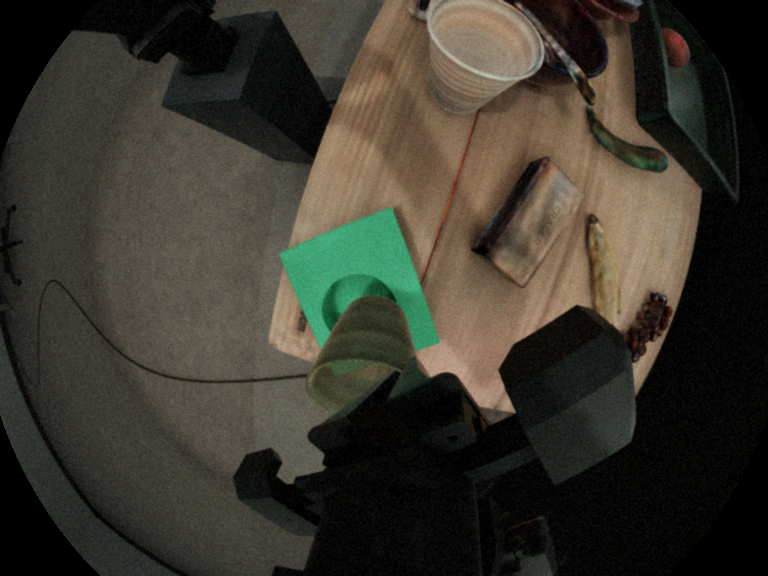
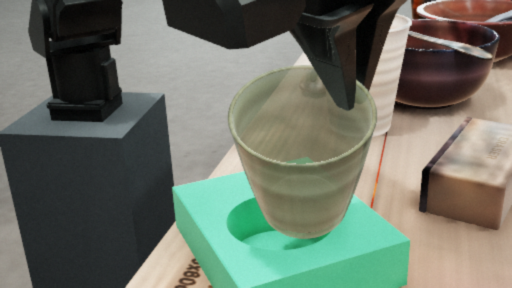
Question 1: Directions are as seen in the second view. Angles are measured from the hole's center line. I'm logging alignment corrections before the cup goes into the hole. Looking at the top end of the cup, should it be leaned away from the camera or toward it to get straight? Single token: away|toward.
away
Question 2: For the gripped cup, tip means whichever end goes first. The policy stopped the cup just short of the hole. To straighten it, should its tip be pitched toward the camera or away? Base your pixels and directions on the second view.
Its tip should be pitched toward the camera.
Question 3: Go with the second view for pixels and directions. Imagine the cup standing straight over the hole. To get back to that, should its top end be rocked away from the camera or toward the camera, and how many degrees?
Away from the camera, 22 degrees.
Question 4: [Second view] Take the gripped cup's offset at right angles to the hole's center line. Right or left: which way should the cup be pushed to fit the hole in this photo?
It should be pushed to the left.
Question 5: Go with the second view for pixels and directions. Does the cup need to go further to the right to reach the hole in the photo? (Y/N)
N
